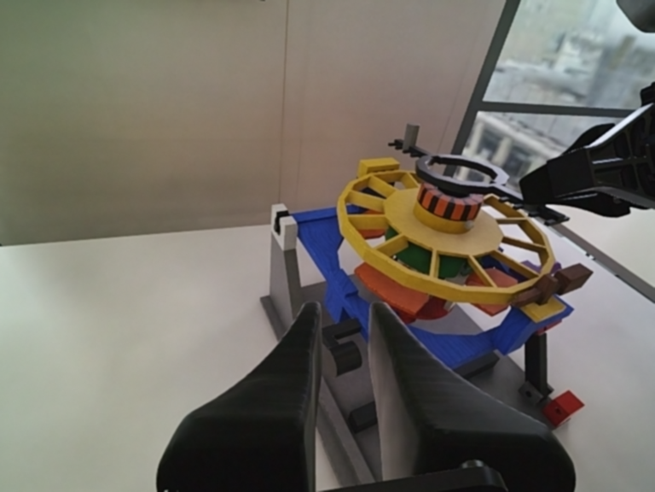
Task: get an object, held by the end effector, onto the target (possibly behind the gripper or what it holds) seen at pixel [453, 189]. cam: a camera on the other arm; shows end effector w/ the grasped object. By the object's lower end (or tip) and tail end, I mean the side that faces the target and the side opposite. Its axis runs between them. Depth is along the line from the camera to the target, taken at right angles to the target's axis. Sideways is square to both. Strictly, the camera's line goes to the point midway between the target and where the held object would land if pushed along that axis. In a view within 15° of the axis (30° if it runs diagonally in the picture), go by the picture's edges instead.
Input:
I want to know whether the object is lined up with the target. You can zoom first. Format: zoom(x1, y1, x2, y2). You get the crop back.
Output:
zoom(340, 20, 600, 280)
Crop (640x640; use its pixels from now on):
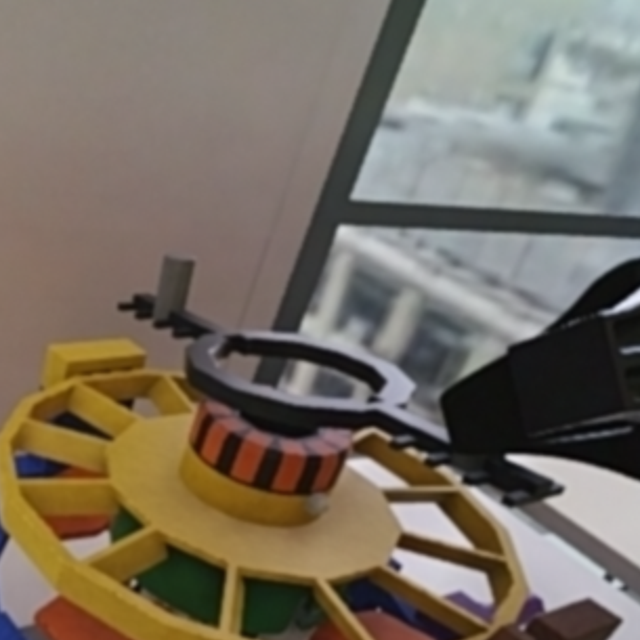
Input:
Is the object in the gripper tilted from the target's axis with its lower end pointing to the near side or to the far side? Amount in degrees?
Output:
2 degrees to the near side
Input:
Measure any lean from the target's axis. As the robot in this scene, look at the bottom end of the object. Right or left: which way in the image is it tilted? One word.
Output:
right
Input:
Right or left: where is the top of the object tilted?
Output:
left
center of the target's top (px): (277, 416)
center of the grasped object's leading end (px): (291, 384)
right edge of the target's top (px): (354, 440)
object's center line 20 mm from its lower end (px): (305, 336)
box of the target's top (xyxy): [204, 383, 353, 455]
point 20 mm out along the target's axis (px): (295, 372)
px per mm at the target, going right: 2.5
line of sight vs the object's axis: 72 degrees
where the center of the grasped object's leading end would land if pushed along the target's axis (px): (278, 417)
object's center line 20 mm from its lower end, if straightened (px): (309, 338)
